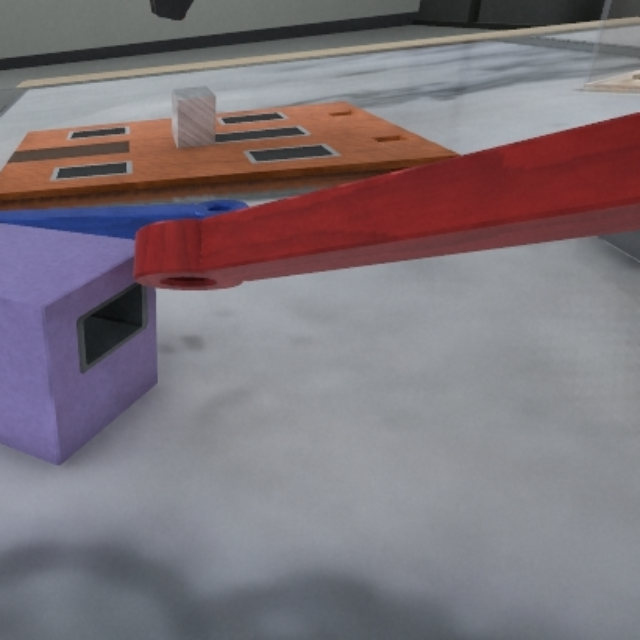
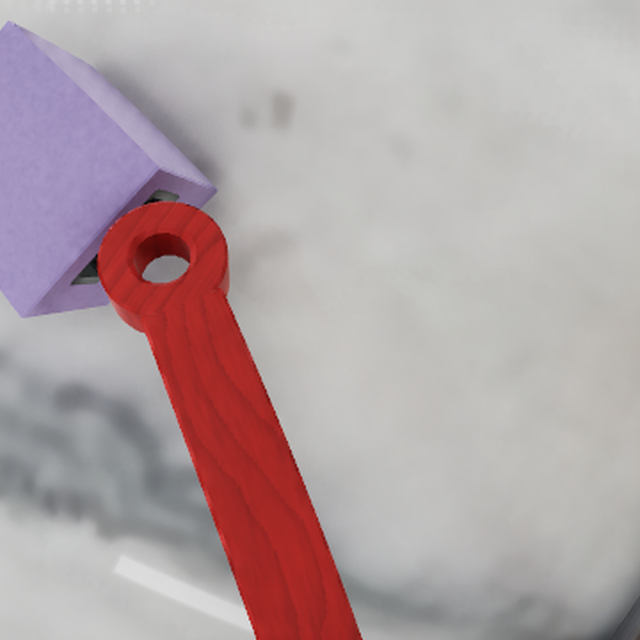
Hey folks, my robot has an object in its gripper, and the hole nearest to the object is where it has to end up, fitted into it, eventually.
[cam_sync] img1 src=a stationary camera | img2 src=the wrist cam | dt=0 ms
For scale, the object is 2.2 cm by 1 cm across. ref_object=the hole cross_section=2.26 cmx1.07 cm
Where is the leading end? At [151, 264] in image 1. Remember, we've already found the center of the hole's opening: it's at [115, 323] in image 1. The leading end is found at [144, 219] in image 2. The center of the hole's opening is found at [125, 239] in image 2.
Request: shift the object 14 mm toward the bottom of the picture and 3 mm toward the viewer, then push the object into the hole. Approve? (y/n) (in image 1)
No. Tilt the object's tail end 12° toward the bottom of the picture and 19° away from the viewer, pivoting on its leading end. Twist it 27° anticlockwise, as seen from its tail end. Then make that move, and push it straight in.
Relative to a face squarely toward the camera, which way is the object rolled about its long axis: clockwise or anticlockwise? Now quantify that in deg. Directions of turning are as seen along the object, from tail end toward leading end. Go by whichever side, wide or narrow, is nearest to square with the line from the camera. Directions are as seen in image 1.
16° clockwise
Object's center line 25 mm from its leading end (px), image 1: [246, 246]
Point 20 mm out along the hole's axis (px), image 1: [199, 341]
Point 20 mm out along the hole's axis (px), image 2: [188, 312]
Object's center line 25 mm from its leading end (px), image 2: [194, 339]
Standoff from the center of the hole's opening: 4 mm
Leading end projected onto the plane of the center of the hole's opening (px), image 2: [130, 203]
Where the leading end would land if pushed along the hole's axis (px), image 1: [134, 261]
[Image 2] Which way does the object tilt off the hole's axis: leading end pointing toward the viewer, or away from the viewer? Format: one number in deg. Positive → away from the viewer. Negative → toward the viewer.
15
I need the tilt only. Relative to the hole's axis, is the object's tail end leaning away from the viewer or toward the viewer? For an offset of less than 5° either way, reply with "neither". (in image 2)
Toward
